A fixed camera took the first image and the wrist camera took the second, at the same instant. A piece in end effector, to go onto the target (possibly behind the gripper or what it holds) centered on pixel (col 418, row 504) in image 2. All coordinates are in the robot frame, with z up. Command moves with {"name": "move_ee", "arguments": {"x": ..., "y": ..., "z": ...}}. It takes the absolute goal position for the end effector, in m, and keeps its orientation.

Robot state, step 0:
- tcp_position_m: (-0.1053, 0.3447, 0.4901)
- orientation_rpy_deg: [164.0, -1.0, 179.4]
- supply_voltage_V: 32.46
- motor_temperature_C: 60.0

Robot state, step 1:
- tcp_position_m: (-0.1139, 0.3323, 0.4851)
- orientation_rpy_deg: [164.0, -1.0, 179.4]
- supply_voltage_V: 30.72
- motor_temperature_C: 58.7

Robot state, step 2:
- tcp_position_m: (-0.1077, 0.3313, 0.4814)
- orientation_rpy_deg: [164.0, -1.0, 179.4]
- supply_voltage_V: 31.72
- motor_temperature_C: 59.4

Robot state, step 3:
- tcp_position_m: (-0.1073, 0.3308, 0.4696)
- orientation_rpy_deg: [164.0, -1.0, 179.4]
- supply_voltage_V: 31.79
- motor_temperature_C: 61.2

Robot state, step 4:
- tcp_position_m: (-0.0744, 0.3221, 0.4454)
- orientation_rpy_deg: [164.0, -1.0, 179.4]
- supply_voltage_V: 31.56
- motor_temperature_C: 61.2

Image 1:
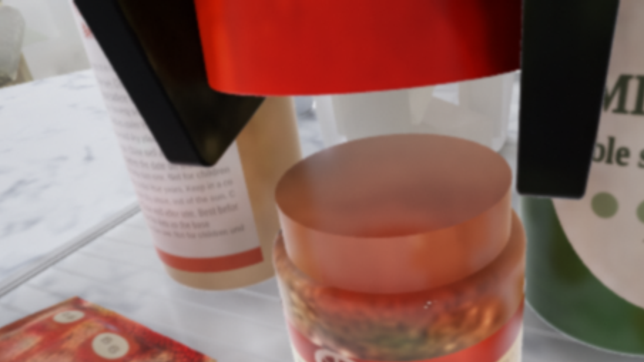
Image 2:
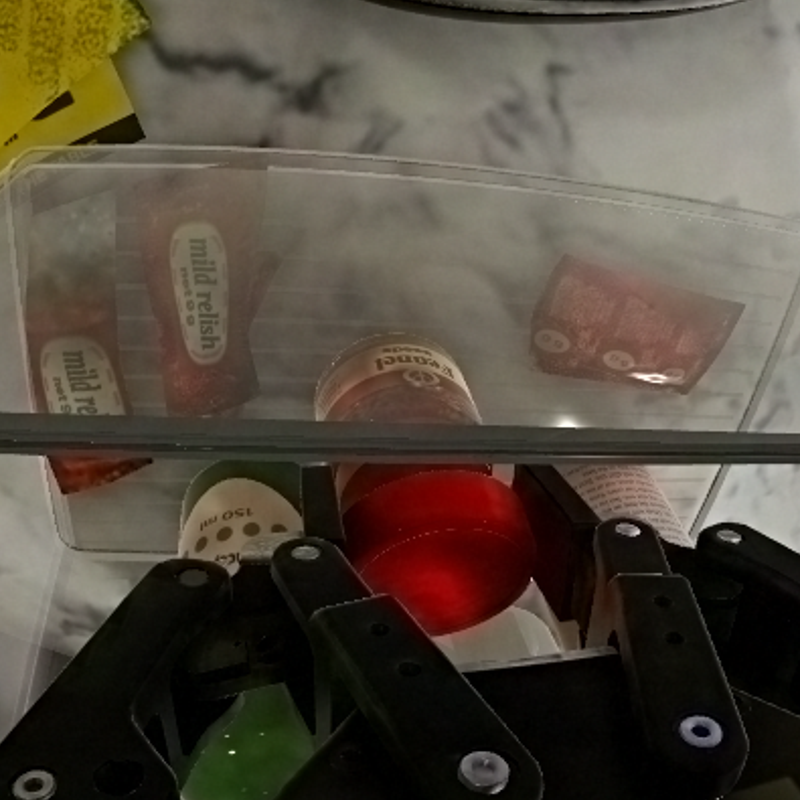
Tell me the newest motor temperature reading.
61.2 C
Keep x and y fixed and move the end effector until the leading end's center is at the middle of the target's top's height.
{"name": "move_ee", "arguments": {"x": -0.0744, "y": 0.3221, "z": 0.4250}}
